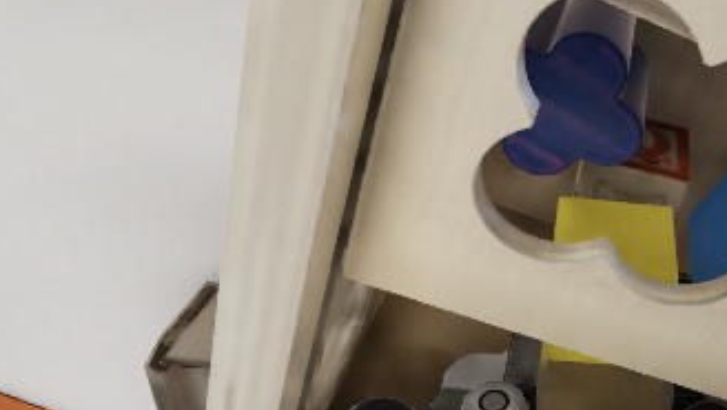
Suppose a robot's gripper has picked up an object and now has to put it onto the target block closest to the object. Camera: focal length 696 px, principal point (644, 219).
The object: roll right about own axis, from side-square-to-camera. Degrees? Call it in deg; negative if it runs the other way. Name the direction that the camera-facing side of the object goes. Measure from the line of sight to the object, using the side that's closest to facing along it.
5.2
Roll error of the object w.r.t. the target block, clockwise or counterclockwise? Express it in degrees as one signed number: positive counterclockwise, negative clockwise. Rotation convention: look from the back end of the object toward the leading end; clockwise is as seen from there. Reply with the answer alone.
6.8
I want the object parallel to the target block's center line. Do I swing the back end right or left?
Left
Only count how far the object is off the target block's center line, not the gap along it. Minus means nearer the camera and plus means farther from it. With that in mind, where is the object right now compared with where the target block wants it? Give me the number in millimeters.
+4.0 mm
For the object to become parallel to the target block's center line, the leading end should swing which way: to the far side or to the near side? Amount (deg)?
2.5° to the far side
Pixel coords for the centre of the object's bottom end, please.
(609, 243)
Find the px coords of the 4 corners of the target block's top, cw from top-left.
(584, 155), (691, 181), (660, 263), (562, 241)
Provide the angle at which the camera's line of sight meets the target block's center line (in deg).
36.3
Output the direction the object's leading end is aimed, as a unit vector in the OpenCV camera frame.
[-0.02, -0.64, 0.77]
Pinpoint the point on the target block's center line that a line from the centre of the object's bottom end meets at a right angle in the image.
(622, 233)
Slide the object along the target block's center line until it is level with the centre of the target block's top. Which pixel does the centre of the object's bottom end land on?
(612, 222)
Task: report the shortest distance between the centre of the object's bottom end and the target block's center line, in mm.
5.1
